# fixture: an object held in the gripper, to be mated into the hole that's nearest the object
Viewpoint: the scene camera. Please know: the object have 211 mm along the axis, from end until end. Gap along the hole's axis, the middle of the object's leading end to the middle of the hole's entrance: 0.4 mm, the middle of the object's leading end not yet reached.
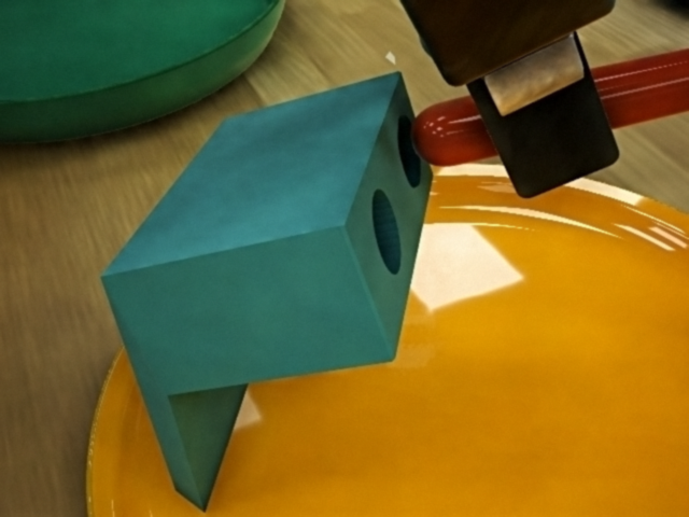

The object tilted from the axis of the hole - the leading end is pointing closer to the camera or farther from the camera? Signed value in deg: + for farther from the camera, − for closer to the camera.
-13

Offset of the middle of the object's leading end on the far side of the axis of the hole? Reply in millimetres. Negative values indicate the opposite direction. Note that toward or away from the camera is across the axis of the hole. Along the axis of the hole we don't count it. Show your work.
Leading end at (411, 141), hole at (409, 151)
Gap along the axis ≈ 0.4 mm
Pushed straight in, it lands at (410, 142)
Its miss has a component of 2.5 px farther from the camera
Scale that way ≈ 1.04 px/mm
Offset = 2.5 / 1.04 = 2.4 mm
Answer: 2.4

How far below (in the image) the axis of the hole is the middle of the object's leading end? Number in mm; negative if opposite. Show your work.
Leading end at (411, 141), hole at (409, 151)
Gap along the axis ≈ 0.4 mm
Pushed straight in, it lands at (410, 142)
Its miss has a component of 8.5 px up in the image
Scale that way ≈ 4.7 px/mm
Offset = 8.5 / 4.7 = 1.8 mm
Answer: -1.8
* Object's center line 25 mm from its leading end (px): (527, 115)
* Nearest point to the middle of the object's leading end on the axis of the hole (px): (411, 150)
